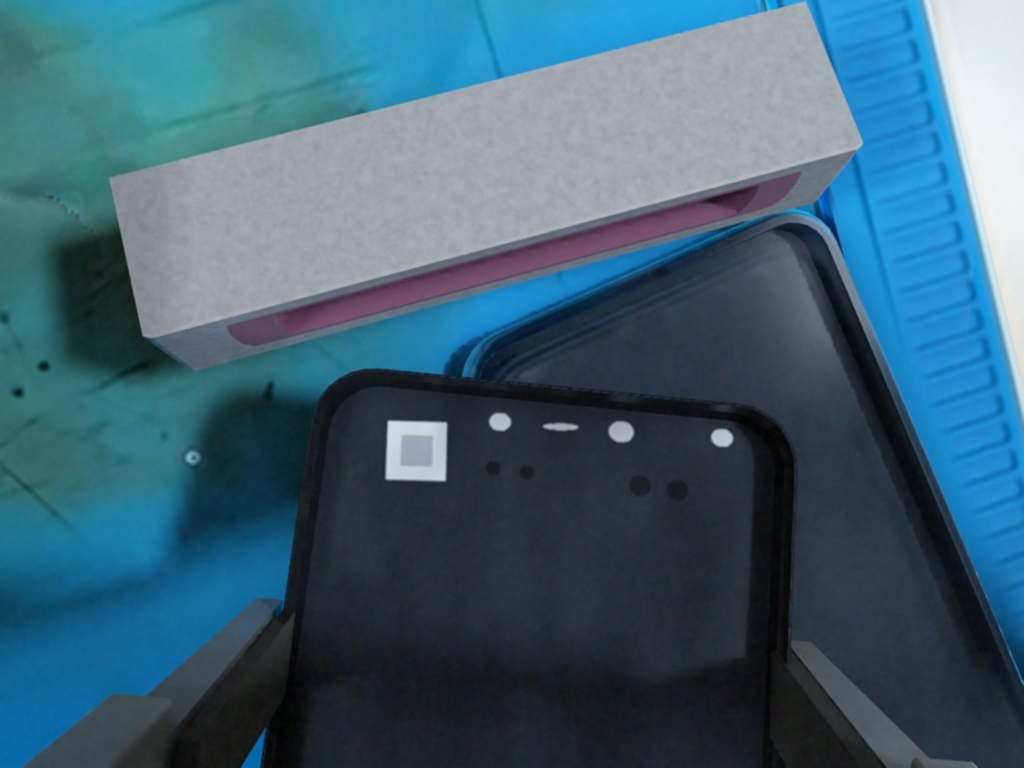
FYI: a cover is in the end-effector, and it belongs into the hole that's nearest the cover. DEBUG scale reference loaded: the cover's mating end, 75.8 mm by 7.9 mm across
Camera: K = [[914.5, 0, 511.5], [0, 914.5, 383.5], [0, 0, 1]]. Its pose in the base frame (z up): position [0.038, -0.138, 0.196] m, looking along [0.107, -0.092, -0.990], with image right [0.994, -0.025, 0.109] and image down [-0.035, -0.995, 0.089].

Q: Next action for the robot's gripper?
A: Swing the cover's back end 22° to the right, pivoting on its leading end. Move the cover 4 mm toward the viewer. Then guide it straight in.

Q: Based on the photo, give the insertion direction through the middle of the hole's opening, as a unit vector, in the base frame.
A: [-0.22, 0.92, -0.32]

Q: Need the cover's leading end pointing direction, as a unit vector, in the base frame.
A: [0.16, 0.95, -0.27]

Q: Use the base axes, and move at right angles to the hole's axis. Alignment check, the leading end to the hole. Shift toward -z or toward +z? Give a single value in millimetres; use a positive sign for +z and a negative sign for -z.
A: 4

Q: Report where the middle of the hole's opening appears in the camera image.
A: (520, 261)

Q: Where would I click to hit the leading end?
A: (557, 387)

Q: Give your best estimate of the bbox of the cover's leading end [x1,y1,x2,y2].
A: [348, 361, 772, 412]

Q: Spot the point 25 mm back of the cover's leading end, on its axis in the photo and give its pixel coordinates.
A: (543, 546)

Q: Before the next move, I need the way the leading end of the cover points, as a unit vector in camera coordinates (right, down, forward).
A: [0.10, -0.98, 0.20]

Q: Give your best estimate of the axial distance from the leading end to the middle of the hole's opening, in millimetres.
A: 21

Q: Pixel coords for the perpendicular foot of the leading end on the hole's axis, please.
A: (558, 382)
